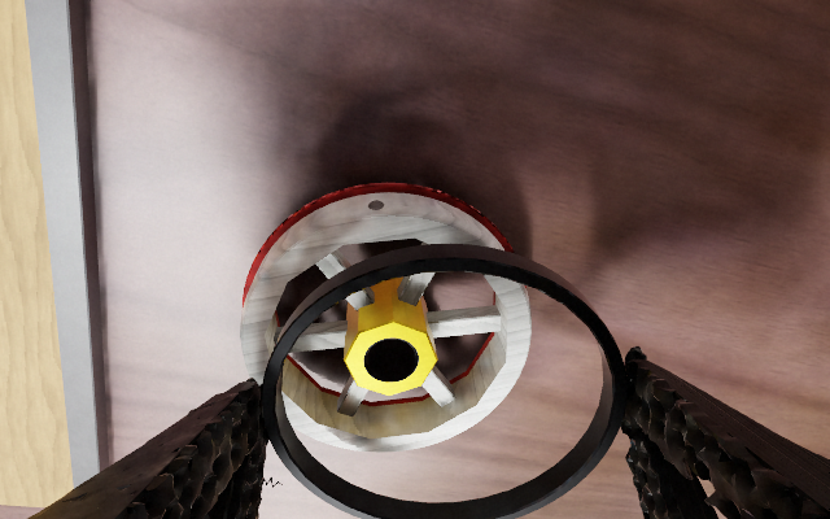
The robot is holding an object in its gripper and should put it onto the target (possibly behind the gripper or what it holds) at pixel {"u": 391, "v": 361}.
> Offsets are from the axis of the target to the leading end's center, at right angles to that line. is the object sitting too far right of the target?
yes
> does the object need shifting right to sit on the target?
no
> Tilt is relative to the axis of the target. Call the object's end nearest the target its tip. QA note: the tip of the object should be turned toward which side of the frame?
Left
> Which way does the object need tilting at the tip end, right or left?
Left
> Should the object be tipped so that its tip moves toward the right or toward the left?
Its tip should move toward the left.
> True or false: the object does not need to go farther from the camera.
True
